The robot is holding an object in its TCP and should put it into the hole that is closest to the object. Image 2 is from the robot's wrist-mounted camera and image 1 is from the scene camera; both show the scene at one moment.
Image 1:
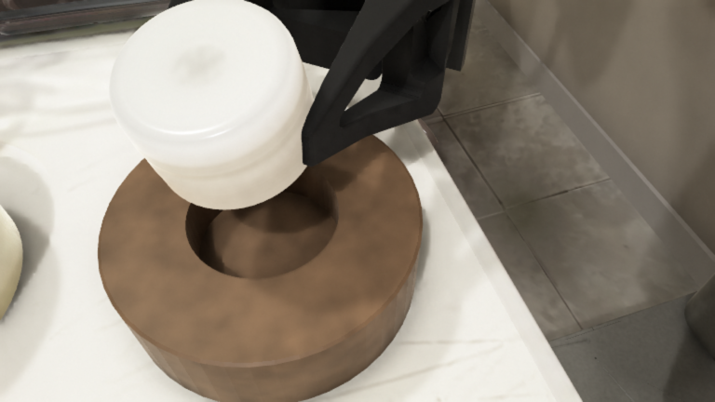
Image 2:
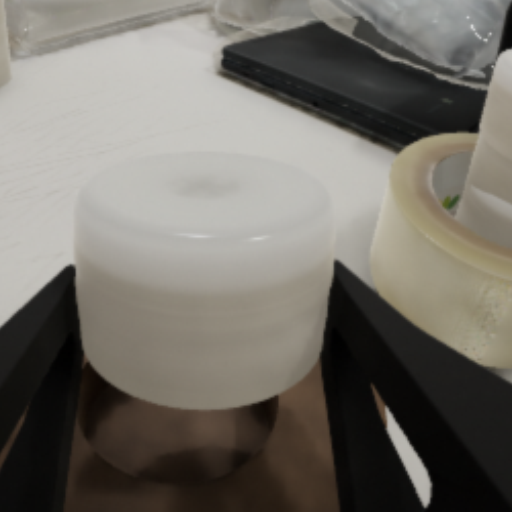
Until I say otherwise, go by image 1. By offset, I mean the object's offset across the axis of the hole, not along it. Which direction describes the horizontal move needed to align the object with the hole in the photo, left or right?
Right

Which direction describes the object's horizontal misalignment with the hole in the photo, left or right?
Left

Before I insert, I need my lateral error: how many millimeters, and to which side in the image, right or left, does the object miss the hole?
2 mm, left

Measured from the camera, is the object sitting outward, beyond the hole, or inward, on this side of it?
Outward

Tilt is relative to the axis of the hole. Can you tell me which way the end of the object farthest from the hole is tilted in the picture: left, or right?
Left

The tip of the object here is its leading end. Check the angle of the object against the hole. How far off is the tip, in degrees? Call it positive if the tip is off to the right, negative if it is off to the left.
+8.9°

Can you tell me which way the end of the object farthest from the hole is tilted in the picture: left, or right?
Left

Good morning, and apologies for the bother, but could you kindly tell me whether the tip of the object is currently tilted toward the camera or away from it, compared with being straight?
Away
